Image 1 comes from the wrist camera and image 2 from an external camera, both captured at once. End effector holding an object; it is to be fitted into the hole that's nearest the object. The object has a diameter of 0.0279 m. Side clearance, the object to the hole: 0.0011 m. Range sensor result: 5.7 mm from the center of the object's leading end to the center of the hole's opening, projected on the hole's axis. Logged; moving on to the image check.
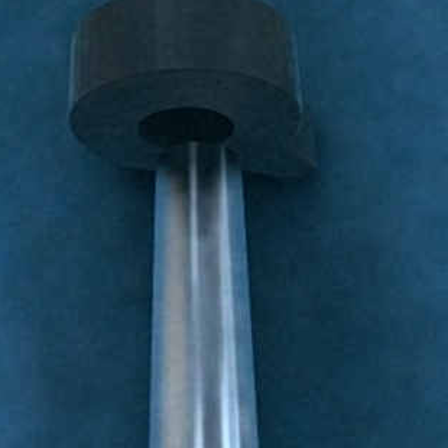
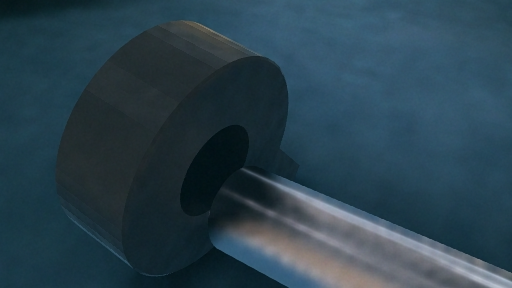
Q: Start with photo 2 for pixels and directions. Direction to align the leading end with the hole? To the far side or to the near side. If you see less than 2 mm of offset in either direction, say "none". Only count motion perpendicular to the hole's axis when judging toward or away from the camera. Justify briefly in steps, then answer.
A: Photo 2: leading end at (239, 208), hole at (216, 171)
Photo 1: leading end at (198, 166), hole at (186, 129)
Let g be the gap along the axis, d the offset away from photo 2's camera, and s the offset downward in photo 2
s ≈ 5.6 mm
In photo 2 it looks 12.1 mm out along the axis: 0.89 g + 0.46 d - 0.01 s = 12.1
In photo 1 it looks 3.9 mm across the axis (right is positive): 0.55 d - 0.83 s = 3.9
Solving: g = 5.6 mm, d = 15.5 mm
So: near side
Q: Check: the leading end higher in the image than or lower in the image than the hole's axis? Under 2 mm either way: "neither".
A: lower
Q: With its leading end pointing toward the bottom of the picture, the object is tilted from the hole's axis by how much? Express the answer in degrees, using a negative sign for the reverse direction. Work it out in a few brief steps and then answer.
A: Leading end at (239, 208)
30 mm back along its center line: (318, 246)
If it were straight, that would be at (319, 260)
The difference has a component of 11.7 px toward the top of the picture
At about 3.53 px/mm, that's 11.7 / 3.53 = 3.3 mm
Its tail end leans asin(3.3 / 30) = 6° that way, so its leading end points toward the bottom of the picture
So: 6
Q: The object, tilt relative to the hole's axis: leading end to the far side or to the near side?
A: far side
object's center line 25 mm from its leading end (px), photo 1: (199, 232)
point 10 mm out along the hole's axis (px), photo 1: (186, 159)
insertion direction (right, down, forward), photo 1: [-0.03, -0.94, 0.34]
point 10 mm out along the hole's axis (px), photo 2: (242, 187)
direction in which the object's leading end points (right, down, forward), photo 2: [-0.76, -0.30, 0.58]
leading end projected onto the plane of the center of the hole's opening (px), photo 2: (225, 199)
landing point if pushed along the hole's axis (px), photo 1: (198, 150)
